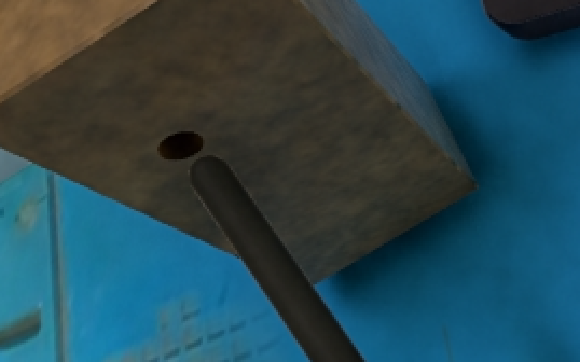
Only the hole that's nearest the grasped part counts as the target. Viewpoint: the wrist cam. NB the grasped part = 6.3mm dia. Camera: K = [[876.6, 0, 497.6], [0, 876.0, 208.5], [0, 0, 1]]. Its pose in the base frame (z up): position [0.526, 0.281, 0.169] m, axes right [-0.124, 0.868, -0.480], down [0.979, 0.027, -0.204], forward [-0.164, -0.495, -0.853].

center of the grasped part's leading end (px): x=199, y=159
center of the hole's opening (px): x=180, y=146
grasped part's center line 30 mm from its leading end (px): x=309, y=319
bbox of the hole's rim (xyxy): [157, 131, 203, 160]
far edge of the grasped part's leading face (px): x=201, y=167
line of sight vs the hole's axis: 54°
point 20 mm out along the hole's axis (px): x=215, y=248
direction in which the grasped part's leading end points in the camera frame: [-0.60, -0.78, 0.21]
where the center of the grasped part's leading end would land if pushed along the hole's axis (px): x=184, y=116

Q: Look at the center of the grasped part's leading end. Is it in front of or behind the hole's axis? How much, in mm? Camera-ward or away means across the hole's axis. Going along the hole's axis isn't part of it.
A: in front, 7 mm

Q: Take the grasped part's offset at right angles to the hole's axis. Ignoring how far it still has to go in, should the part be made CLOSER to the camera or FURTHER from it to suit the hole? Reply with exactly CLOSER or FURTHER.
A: FURTHER

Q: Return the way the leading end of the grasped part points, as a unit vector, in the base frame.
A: [-0.72, -0.64, 0.26]

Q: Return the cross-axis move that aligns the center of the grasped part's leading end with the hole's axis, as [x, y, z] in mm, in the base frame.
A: [3.6, -4.9, -4.4]

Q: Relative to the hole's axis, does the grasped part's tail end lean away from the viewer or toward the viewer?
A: away

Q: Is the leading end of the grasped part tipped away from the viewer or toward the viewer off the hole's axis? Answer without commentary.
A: toward

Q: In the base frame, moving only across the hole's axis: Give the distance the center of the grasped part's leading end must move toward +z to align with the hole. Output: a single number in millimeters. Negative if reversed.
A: -4

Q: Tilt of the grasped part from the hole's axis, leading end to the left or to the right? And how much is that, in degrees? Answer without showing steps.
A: left, 14°

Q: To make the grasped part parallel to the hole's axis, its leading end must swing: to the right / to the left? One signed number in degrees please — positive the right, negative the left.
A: 14

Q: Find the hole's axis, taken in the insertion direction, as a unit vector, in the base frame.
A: [-0.81, -0.59, 0.00]
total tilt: 16°
